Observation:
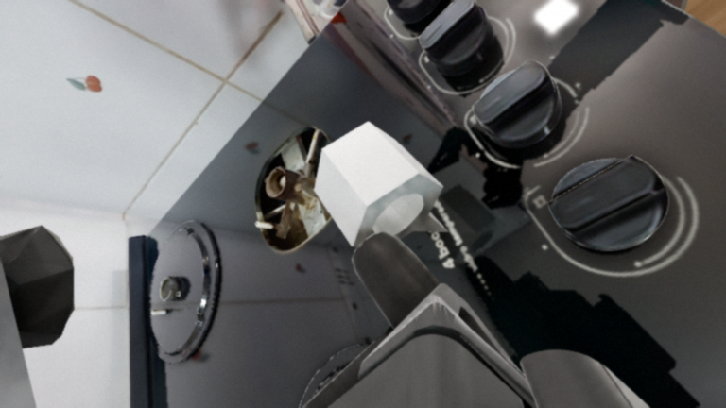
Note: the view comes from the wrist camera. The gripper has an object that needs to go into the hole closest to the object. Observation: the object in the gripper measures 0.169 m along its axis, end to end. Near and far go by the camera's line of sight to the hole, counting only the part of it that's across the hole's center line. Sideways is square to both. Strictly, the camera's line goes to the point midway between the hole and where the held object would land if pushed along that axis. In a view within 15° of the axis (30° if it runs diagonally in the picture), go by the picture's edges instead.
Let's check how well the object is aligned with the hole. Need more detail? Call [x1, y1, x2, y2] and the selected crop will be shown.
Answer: [210, 90, 440, 320]
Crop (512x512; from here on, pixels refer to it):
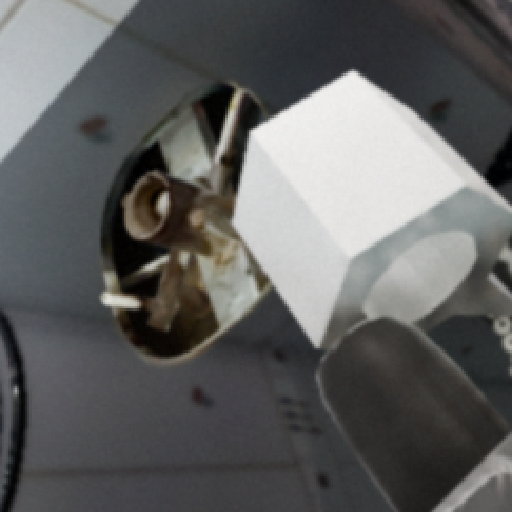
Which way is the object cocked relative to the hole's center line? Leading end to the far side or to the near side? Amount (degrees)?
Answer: Near side, 11°
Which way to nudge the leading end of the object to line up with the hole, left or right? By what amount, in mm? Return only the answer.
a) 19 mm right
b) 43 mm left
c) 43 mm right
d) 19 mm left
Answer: a
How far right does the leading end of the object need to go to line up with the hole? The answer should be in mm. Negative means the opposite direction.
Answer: 19
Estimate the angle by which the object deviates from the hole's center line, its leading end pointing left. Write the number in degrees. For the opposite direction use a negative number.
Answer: 2
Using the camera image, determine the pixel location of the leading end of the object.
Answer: (351, 339)
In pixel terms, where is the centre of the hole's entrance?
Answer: (421, 281)
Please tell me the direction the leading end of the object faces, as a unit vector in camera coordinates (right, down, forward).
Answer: [-0.59, -0.71, 0.38]
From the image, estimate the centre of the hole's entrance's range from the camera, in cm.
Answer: 15.5 cm
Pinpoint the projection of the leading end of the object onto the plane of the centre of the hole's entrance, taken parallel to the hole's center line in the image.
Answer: (341, 325)
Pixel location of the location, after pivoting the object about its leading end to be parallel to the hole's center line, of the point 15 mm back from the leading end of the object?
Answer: (391, 395)
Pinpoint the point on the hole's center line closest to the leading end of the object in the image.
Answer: (432, 293)
